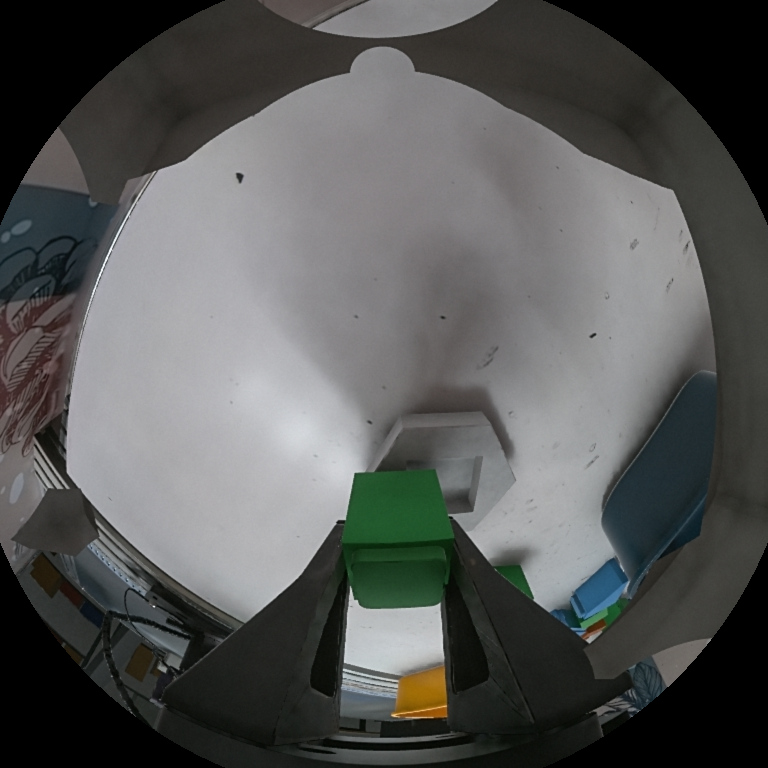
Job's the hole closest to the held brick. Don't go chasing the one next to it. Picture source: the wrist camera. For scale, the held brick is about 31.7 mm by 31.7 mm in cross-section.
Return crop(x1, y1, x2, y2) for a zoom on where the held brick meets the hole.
crop(230, 340, 540, 650)
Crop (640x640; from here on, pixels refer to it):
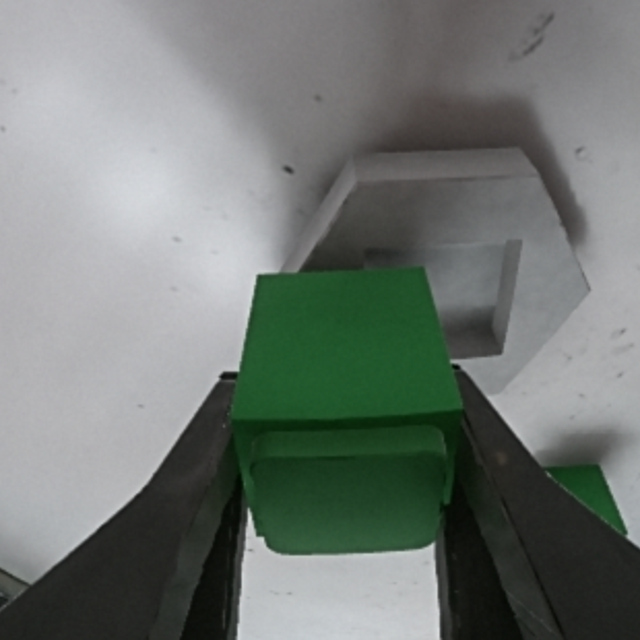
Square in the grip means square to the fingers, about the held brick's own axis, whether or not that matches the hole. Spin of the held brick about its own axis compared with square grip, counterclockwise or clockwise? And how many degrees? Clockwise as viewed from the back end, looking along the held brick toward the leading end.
2 degrees counterclockwise
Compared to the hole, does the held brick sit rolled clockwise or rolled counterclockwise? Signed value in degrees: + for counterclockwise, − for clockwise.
1
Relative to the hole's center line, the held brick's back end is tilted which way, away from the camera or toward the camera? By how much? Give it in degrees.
3 degrees toward
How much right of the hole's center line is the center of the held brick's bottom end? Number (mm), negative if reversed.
-21
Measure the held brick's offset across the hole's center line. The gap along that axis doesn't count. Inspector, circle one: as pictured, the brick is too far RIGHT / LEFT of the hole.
Left
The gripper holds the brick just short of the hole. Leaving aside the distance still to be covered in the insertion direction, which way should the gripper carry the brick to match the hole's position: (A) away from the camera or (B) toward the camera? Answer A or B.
A
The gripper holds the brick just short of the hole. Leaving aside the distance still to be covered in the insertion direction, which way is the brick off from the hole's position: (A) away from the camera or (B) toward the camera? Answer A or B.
B
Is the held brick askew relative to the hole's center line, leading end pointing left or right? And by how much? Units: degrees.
0 degrees
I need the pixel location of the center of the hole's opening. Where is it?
x=439, y=307
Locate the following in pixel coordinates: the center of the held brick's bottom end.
x=343, y=335
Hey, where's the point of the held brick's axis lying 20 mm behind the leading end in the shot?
x=346, y=405
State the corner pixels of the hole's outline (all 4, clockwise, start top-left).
x=364, y=248, x=523, y=238, x=502, y=355, x=362, y=365
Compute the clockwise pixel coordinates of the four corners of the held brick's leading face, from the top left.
x=256, y=273, x=424, y=265, x=419, y=386, x=271, y=392
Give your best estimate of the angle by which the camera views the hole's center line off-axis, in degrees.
41
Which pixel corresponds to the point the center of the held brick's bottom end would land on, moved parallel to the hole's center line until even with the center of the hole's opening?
x=341, y=307
